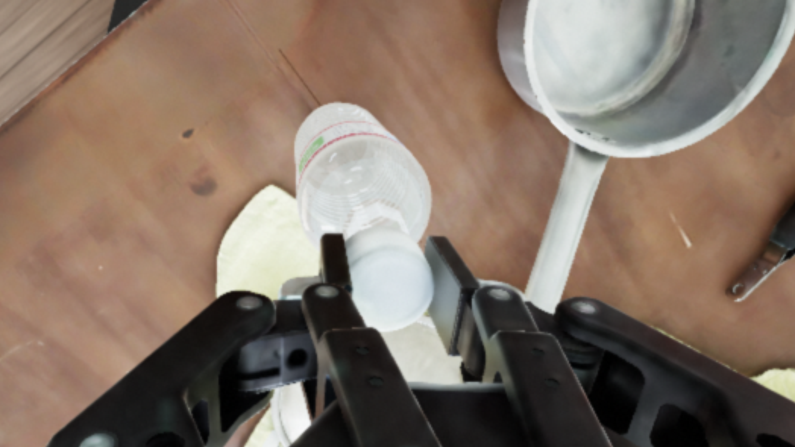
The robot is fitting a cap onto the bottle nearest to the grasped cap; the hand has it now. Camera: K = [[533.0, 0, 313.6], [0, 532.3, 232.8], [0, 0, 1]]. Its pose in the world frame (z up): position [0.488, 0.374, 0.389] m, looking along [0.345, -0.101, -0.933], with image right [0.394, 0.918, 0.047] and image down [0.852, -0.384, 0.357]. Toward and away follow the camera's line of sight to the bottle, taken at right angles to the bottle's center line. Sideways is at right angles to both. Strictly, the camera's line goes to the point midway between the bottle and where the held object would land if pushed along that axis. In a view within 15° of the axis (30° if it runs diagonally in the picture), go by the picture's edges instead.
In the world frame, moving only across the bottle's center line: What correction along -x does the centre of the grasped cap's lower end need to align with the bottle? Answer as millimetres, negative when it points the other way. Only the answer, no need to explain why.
-7.7

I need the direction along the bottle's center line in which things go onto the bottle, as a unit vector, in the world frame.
[0.00, 0.00, -1.00]

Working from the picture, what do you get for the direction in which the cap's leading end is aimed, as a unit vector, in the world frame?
[0.00, 0.00, -1.00]

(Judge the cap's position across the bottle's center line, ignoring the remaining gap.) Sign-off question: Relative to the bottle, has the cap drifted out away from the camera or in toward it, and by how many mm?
In toward the camera, 7.7 mm

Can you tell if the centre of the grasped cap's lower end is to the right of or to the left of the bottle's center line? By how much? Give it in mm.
4.5 mm left

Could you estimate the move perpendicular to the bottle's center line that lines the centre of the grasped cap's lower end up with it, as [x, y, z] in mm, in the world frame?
[7.7, 4.5, 0.0]

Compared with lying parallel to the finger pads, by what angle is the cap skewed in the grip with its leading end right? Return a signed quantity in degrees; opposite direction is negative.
0
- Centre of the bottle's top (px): (381, 241)
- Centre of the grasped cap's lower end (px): (378, 267)
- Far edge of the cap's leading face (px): (393, 304)
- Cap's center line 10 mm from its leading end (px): (383, 281)
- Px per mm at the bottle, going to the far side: 2.3
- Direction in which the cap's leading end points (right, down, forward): [-0.04, -0.36, 0.93]
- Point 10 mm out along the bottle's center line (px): (385, 251)
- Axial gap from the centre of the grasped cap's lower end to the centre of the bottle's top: 36.5 mm
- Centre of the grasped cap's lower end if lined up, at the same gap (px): (399, 281)
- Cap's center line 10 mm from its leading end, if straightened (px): (383, 281)
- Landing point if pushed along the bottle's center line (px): (363, 229)
